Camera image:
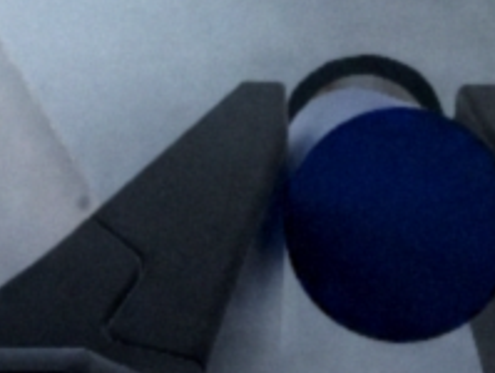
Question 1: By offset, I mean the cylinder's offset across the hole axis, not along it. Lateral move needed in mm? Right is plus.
1.7 mm
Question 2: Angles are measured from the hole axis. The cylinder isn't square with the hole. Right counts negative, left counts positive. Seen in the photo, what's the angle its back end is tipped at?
-2°
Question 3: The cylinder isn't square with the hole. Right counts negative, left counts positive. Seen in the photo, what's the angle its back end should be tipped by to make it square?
2°
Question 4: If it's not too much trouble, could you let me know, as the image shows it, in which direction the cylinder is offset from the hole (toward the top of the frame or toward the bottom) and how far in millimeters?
Toward the top of the frame, 1.0 mm
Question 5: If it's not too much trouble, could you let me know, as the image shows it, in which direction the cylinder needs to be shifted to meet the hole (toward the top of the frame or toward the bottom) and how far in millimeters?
Toward the bottom of the frame, 1.0 mm
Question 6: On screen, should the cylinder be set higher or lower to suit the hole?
lower
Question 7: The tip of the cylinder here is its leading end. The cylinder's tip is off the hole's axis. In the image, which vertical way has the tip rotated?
Down
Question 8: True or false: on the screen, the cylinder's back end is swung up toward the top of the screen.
True
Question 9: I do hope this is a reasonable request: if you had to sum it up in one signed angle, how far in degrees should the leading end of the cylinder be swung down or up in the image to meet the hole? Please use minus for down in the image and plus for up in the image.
+5°
